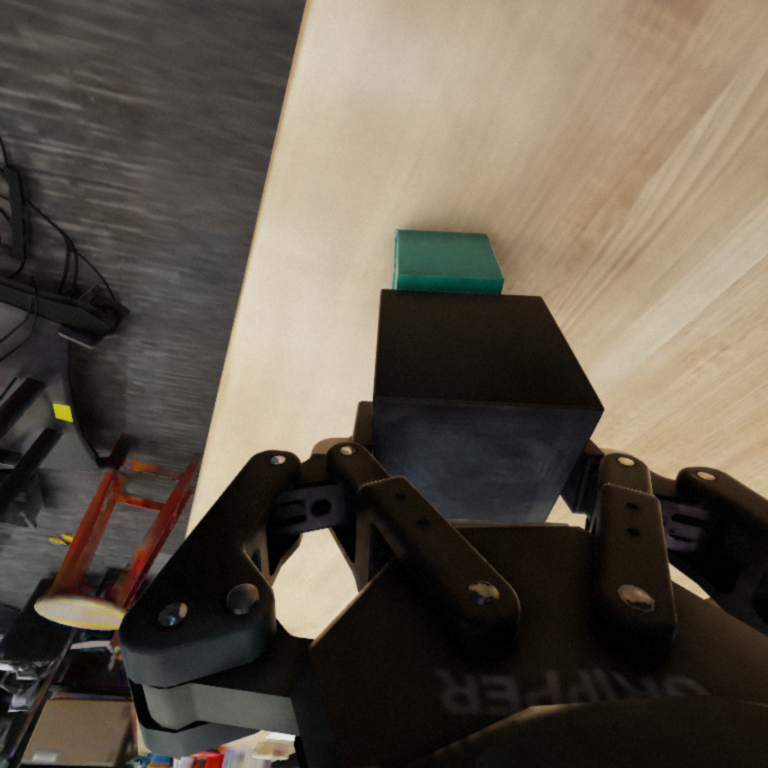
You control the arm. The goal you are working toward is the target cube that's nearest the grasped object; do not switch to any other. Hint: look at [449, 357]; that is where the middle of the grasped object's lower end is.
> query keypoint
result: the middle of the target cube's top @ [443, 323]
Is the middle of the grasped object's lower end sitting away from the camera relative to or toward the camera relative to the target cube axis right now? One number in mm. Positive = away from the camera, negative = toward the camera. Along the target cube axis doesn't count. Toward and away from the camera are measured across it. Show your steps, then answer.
Leading end at [449, 357], target cube at [443, 323]
Gap along the axis ≈ 5.8 mm
Pushed straight on, it lands at [448, 349]
Its miss has a component of 26.5 px away from the camera
Scale that way ≈ 1.76 px/mm
Offset = 26.5 / 1.76 = 15.1 mm
Final answer: +15.1

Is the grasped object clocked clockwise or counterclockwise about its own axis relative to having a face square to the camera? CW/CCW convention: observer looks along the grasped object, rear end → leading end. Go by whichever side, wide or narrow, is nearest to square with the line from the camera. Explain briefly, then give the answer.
Across its leading end, its midline runs from [377, 353] to [521, 360]
Square to the camera, that would run from [379, 368] to [523, 344]
So it's rolled about 15° clockwise
Final answer: Clockwise

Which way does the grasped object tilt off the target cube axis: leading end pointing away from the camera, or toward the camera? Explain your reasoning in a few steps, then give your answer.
If it were straight, the grasped object would be seen about 40° from end-on
It's seen about 37° from end-on
Its rear end leans 40 - 37 = 3° toward the camera, so its leading end points away from the camera
Final answer: Away

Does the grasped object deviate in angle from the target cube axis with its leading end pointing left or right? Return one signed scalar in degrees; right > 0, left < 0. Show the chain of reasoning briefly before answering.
Leading end at [449, 357]
50 mm back along its center line: [462, 438]
If it were straight, that would be at [461, 443]
The difference has a component of 1.8 px right
At about 2.77 px/mm, that's 1.8 / 2.77 = 0.6 mm
Its rear end leans asin(0.6 / 50) = 1° that way, so its leading end points left
Final answer: -1

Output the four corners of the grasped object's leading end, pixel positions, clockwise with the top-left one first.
[380, 287], [542, 295], [504, 412], [375, 406]

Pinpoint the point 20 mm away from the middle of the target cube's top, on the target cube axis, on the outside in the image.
[447, 351]

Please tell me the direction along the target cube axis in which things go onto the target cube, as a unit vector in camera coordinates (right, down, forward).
[0.03, -0.68, 0.73]
